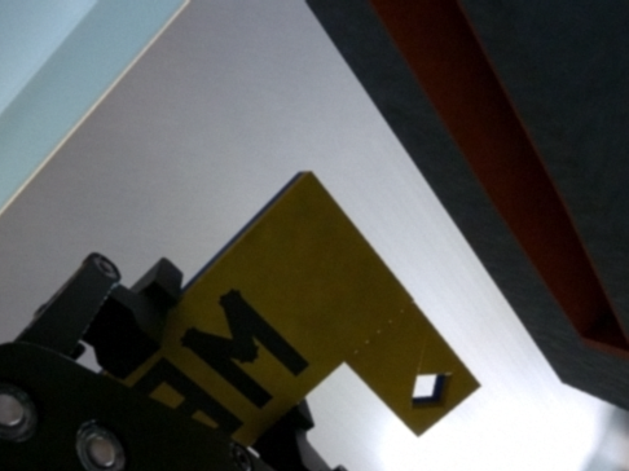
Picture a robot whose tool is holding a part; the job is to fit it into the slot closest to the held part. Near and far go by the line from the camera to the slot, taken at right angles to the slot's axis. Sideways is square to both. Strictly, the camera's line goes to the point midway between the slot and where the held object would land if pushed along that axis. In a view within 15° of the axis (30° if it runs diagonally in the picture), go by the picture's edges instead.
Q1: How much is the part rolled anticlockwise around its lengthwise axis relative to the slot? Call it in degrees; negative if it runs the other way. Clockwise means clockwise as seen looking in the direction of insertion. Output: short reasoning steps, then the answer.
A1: Across its leading end, its midline runs from (305, 171) to (474, 380)
Matched to the slot, that would run from (307, 171) to (472, 379)
So it's rolled about 1° anticlockwise
Answer: 1
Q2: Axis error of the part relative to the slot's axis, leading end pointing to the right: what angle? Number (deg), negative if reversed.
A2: 3
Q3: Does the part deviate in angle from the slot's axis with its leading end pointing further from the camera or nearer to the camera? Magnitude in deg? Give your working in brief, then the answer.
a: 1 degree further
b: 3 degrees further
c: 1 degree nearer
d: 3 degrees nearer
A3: If it were straight, the part would be seen about 74° from end-on
It's seen about 77° from end-on
Its tail end leans 77 - 74 = 3° further from the camera, so its leading end points nearer to the camera
Answer: d
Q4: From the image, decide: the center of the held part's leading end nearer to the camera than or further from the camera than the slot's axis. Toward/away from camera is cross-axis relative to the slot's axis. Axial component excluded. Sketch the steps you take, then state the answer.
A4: Leading end at (401, 289), slot at (519, 193)
Gap along the axis ≈ 15.4 mm
Pushed straight in, it lands at (443, 247)
Its miss has a component of 85.5 px further from the camera
Scale that way ≈ 2.46 px/mm
Offset = 85.5 / 2.46 = 34.8 mm
Answer: further
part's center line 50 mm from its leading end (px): (264, 412)
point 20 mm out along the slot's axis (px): (436, 276)
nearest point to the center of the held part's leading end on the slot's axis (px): (454, 257)
